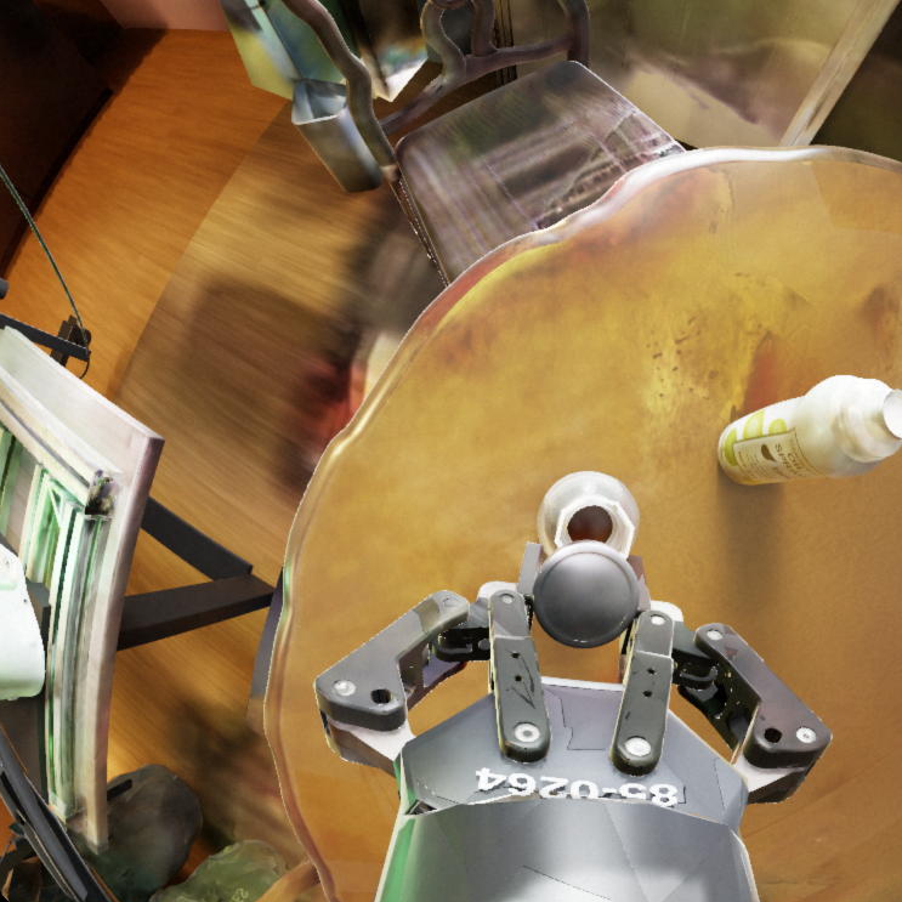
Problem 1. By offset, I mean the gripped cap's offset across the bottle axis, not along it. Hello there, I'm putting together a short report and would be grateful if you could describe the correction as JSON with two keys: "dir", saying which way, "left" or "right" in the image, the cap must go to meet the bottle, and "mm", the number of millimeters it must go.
{"dir": "right", "mm": 4.2}
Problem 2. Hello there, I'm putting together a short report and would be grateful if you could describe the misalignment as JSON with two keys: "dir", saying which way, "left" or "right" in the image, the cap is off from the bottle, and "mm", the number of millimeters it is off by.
{"dir": "left", "mm": 4.2}
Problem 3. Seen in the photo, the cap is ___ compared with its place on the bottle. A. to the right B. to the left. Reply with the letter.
B
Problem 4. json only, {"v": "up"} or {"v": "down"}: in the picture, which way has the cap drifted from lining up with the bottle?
{"v": "down"}
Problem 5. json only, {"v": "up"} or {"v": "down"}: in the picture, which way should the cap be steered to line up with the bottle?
{"v": "up"}
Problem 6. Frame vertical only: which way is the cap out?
Toward the bottom
